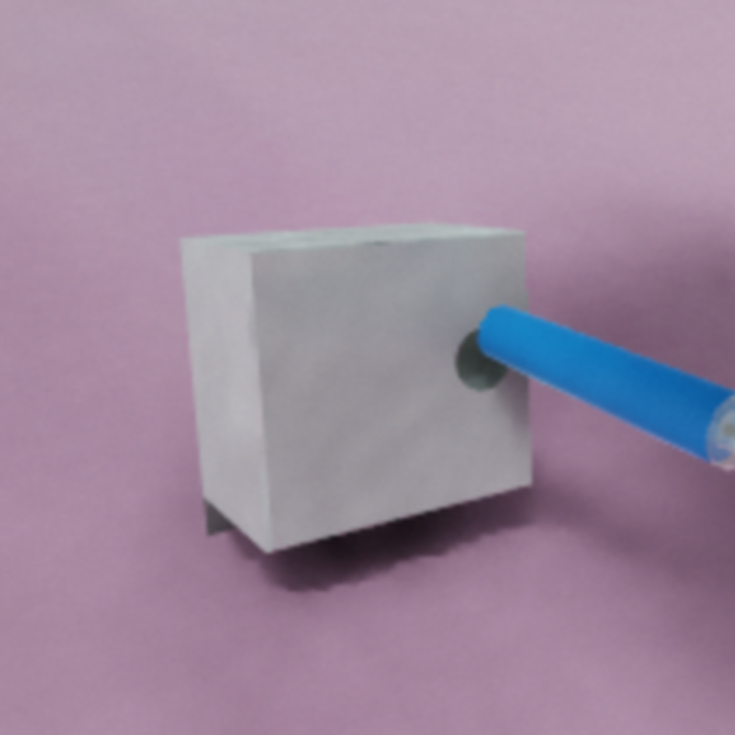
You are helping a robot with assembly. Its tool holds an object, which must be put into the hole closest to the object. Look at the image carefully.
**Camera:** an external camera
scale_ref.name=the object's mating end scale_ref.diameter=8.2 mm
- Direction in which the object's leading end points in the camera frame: [-0.73, -0.29, 0.62]
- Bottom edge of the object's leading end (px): (485, 354)
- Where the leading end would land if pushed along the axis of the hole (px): (486, 327)
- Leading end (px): (494, 329)
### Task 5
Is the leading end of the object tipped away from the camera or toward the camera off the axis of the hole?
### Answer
Toward
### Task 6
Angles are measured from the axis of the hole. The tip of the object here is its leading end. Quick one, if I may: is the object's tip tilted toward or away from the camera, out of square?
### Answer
Toward
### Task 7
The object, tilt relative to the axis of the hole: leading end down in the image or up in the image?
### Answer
Up
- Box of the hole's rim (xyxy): [455, 327, 510, 391]
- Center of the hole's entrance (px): (483, 359)
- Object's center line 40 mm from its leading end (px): (720, 425)
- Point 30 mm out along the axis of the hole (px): (611, 398)
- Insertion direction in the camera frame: [-0.60, -0.14, 0.78]
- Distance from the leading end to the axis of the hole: 5 mm
